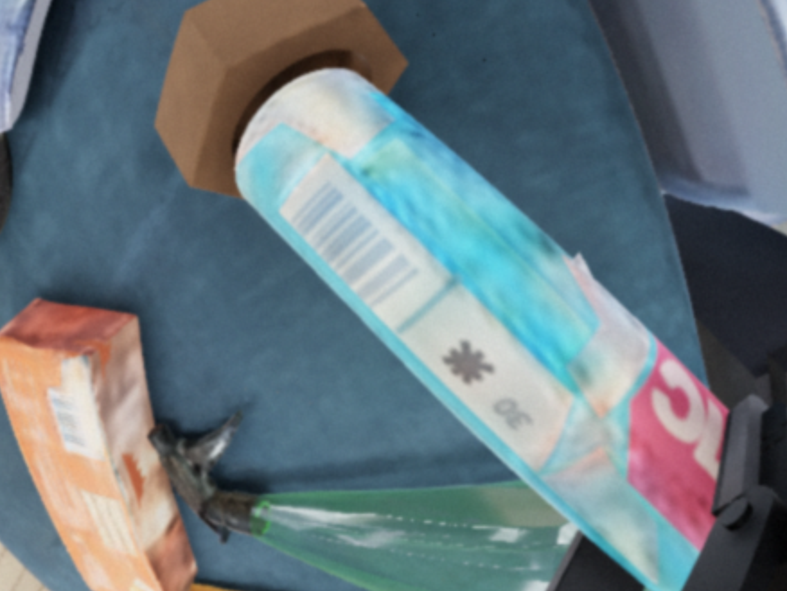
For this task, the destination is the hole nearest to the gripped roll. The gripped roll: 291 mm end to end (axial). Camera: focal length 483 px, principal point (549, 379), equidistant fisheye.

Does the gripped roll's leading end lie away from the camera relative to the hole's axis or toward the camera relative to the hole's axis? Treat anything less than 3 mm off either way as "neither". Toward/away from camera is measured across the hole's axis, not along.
Toward
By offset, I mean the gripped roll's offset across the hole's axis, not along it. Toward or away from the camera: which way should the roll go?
Away from the camera
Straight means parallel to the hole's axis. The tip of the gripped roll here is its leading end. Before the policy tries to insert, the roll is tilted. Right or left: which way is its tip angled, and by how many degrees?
Left, 6 degrees
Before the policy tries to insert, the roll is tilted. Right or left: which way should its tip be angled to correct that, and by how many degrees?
Right, 6 degrees
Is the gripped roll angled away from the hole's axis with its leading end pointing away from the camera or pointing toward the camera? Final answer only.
Away
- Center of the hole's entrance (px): (303, 115)
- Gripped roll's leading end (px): (301, 135)
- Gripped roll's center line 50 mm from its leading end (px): (413, 241)
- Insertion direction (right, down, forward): [-0.64, -0.76, -0.12]
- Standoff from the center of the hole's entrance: 11 mm
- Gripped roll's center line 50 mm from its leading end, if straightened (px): (402, 261)
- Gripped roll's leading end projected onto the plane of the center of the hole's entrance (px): (284, 114)
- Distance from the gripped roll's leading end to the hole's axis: 8 mm
